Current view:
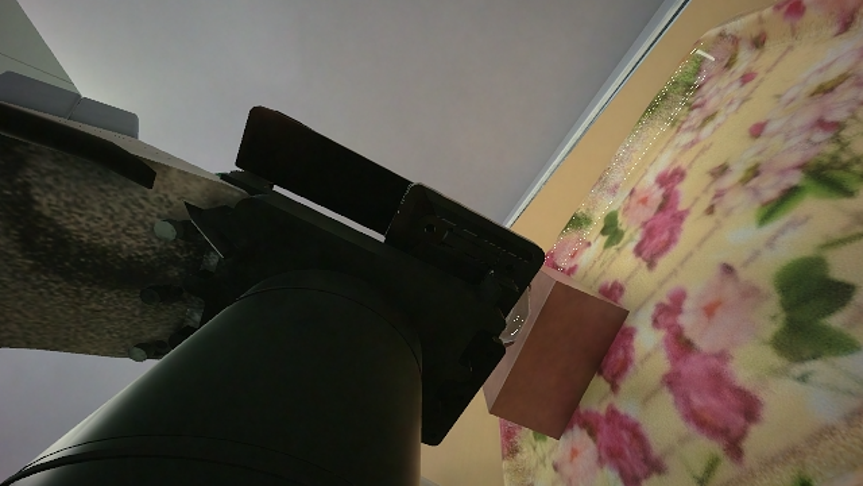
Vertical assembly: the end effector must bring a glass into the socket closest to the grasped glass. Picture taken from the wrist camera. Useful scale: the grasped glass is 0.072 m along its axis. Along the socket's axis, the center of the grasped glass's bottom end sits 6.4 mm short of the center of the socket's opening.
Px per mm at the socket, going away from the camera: 0.6
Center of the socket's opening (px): (509, 312)
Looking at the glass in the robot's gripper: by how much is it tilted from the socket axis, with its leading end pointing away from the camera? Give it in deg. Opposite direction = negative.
16
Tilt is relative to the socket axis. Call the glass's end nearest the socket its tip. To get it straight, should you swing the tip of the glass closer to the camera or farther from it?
closer
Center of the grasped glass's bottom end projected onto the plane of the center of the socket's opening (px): (514, 313)
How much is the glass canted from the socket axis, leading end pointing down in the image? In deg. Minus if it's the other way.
-1
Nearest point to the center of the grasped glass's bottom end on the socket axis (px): (501, 309)
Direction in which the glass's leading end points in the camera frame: [0.87, 0.38, 0.33]
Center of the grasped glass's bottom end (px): (506, 309)
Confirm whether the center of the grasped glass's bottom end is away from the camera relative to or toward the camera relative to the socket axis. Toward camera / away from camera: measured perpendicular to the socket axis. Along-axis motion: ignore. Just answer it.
Toward
